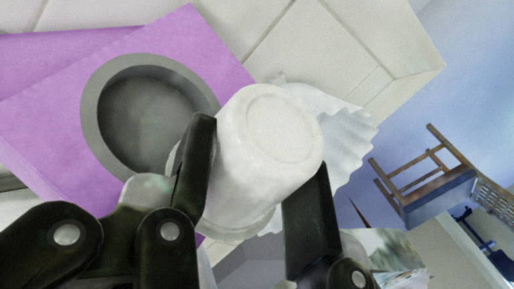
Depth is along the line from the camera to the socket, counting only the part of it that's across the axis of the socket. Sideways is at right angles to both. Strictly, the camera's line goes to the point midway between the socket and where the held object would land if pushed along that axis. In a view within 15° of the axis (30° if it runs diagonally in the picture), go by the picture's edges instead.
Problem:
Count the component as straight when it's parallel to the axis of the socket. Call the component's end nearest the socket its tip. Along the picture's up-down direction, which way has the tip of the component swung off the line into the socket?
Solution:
Downward
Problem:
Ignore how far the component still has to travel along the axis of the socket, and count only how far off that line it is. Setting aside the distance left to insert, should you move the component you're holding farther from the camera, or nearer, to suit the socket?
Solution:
Nearer
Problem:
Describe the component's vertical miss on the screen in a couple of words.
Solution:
Too far down
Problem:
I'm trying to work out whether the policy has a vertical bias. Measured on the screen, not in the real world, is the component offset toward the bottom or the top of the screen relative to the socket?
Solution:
Bottom
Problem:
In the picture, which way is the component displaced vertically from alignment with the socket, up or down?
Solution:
Down
